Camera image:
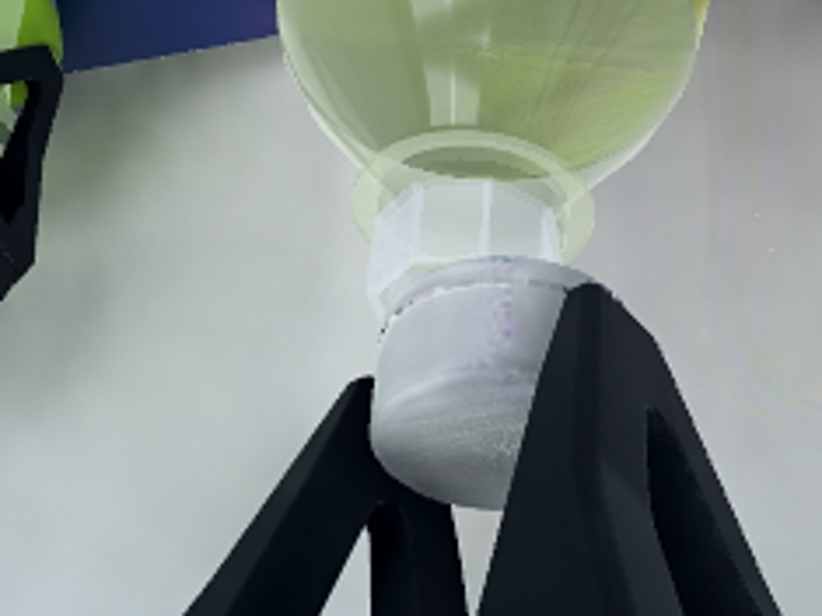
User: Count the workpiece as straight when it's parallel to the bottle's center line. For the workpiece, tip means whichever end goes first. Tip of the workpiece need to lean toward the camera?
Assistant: Yes

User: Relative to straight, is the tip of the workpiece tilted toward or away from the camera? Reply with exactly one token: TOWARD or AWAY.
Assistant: AWAY

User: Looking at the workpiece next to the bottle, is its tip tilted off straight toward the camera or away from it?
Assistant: Its tip is tilted off away from the camera.

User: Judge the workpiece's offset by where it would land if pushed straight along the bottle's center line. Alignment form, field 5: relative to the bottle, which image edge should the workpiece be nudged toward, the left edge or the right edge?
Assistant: Left edge

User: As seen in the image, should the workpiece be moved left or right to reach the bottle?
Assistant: Left

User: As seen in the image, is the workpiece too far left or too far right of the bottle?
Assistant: Too far right
